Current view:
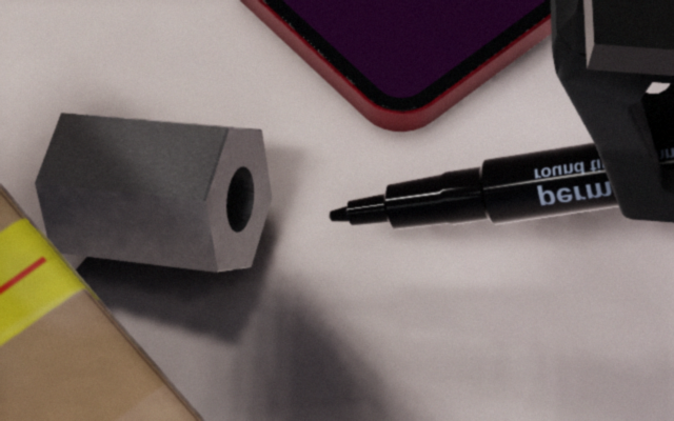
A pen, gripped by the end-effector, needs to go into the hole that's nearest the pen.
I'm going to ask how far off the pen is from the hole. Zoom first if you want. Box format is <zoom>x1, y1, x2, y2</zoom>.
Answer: <zoom>90, 20, 470, 400</zoom>
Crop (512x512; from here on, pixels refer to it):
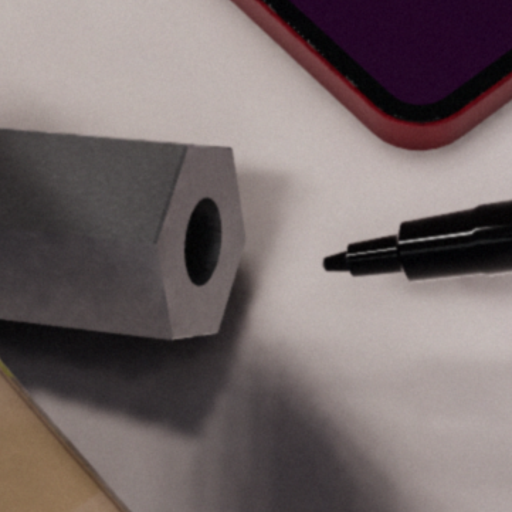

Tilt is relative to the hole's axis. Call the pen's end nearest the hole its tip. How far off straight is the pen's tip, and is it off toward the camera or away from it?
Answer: 4°, toward the camera

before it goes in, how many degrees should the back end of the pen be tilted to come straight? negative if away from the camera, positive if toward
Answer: +4°

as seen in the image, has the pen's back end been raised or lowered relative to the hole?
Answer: it's been raised.

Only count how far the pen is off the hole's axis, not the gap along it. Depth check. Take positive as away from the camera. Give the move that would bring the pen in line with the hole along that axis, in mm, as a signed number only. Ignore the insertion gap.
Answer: -3.1

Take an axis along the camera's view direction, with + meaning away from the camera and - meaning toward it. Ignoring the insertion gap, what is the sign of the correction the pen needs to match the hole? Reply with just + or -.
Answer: -
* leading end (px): (320,265)
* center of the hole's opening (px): (203,241)
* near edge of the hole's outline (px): (185,239)
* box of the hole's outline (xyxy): [184, 197, 221, 285]
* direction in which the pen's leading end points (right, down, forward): [-0.95, 0.15, 0.28]
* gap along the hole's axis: 19.9 mm
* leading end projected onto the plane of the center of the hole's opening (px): (209,253)
